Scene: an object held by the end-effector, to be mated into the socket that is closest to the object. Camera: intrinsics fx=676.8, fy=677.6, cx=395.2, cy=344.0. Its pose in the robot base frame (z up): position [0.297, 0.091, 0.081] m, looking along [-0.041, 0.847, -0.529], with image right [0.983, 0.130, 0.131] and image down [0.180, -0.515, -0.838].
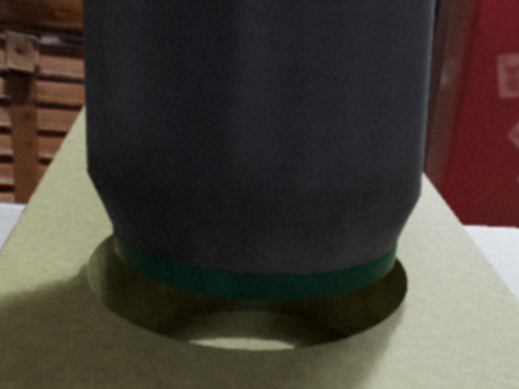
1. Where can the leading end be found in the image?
[260, 242]

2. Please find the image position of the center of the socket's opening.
[255, 264]

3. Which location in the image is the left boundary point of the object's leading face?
[116, 235]

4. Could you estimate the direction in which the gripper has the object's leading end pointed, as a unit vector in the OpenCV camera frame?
[-0.12, 0.88, 0.46]

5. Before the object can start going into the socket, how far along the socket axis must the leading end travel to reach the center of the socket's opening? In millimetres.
2.9 mm

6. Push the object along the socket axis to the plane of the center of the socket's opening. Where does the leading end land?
[259, 263]

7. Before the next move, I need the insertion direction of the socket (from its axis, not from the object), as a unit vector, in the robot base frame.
[0.00, 0.00, -1.00]

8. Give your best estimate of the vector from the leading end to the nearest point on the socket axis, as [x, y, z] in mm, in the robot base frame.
[-0.5, -0.5, 0.0]

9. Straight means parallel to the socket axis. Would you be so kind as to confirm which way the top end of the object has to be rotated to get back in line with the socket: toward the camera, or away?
Toward

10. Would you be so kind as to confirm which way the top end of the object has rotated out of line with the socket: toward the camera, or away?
Away

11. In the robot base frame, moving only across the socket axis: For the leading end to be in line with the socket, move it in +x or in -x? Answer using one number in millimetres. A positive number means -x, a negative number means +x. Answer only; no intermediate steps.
+0.5

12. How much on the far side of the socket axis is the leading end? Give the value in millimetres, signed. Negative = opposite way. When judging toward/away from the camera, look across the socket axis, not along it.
+0.4

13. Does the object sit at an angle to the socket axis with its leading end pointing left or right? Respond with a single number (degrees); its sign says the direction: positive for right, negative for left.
0

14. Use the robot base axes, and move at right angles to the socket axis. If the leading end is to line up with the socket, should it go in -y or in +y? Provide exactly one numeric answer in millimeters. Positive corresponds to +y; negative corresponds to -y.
-0.5

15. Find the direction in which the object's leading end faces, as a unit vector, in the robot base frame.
[0.03, -0.07, -1.00]
